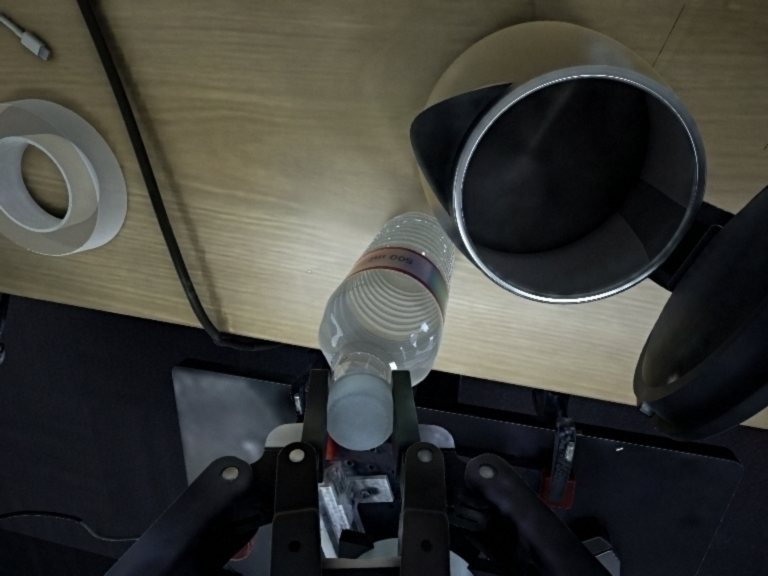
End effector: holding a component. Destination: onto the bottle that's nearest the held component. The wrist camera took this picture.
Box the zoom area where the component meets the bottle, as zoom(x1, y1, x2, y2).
zoom(310, 340, 430, 460)
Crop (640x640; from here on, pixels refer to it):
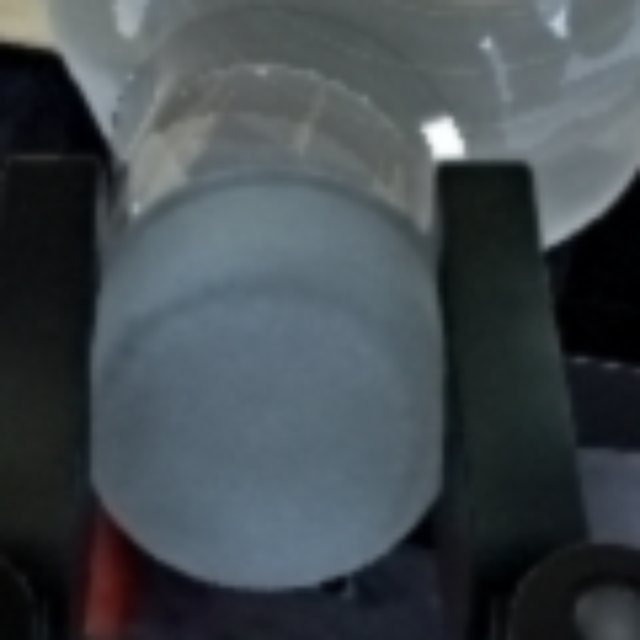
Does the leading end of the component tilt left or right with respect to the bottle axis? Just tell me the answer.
Left
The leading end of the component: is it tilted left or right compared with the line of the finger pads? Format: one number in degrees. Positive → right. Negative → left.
0
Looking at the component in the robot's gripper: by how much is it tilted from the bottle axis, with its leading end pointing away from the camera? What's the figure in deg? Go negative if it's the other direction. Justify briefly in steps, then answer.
Leading end at x=269, y=343
10 mm back along its center line: x=269, y=412
If it were straight, that would be at x=236, y=430
The difference has a component of 25.5 px toward the camera
At about 11.07 px/mm, that's 25.5 / 11.07 = 2.3 mm
Its rear end leans asin(2.3 / 10) = 13° that way, so its leading end points away from the camera
Answer: 13
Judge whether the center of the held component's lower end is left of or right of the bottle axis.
Right
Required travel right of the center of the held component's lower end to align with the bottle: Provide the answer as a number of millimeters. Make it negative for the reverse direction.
-3.5
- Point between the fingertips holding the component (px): x=269, y=257
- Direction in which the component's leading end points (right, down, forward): [-0.05, -0.24, 0.97]
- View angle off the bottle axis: 38°
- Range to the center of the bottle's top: 19.3 cm
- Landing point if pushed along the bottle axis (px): x=301, y=261
